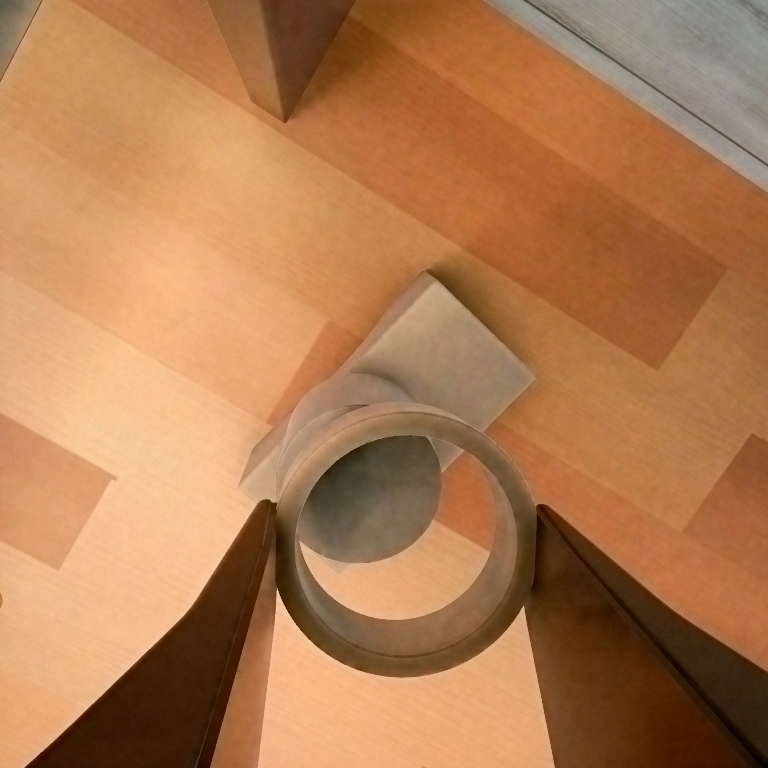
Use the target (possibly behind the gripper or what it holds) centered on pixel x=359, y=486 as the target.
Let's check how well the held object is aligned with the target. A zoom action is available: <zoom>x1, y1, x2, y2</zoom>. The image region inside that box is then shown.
<zoom>190, 320, 620, 750</zoom>
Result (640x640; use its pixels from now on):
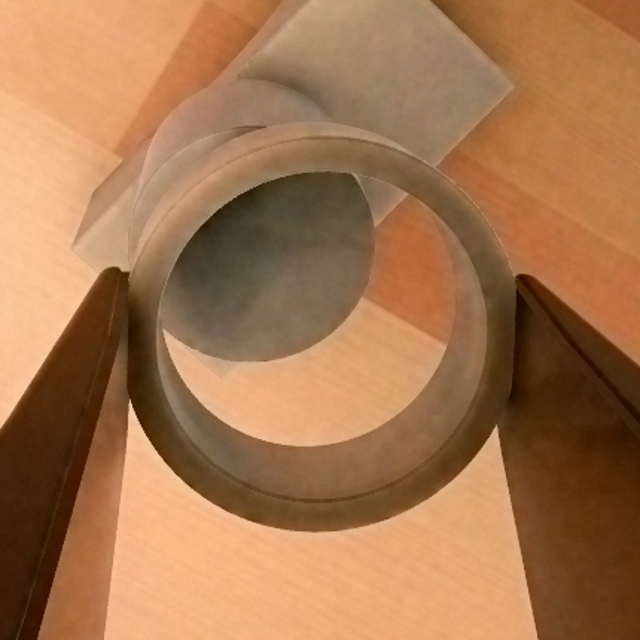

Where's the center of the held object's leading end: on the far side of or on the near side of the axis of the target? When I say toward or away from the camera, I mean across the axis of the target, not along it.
far side

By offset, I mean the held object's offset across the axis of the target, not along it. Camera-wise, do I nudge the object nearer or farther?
nearer

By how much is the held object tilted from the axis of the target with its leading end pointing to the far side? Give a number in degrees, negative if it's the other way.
7

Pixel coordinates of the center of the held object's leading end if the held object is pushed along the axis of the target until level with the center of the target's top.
[305, 282]

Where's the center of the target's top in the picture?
[252, 247]

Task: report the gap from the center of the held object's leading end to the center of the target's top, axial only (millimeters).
6 mm

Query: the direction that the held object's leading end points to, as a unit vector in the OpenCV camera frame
[-0.08, -0.07, 0.99]

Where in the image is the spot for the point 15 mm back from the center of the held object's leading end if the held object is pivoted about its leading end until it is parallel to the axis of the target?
[318, 356]

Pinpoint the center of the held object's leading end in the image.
[309, 300]

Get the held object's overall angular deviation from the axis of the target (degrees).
8 degrees
